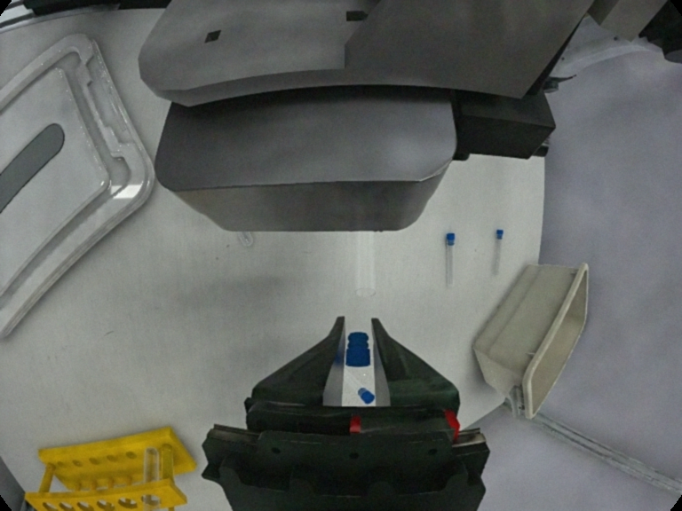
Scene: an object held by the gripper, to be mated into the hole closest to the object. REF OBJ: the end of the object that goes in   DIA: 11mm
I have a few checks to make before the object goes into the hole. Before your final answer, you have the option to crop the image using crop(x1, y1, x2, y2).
crop(310, 240, 450, 380)
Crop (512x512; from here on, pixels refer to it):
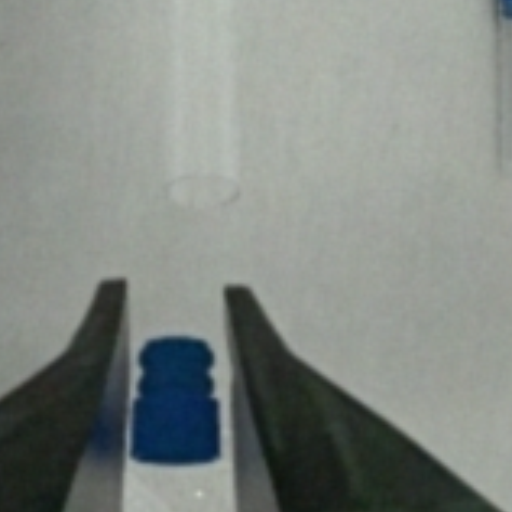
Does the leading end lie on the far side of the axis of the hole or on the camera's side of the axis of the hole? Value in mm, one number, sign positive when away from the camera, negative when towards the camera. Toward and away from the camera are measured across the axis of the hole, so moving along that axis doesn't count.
-4.6
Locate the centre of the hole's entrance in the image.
(202, 192)
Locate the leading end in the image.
(176, 344)
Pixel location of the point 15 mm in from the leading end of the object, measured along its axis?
(175, 447)
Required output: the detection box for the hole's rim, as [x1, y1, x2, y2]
[167, 177, 238, 207]
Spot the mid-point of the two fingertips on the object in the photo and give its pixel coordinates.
(174, 374)
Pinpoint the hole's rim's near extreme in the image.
(202, 176)
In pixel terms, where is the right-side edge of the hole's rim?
(238, 192)
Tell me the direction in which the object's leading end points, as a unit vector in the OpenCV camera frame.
[0.03, -0.86, 0.51]
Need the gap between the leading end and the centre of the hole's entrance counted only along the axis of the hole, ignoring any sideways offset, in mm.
26.4 mm
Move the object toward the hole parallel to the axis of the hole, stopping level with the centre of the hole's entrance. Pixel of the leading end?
(178, 180)
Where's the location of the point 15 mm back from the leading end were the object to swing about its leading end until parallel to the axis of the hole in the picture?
(174, 446)
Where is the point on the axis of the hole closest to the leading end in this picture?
(202, 353)
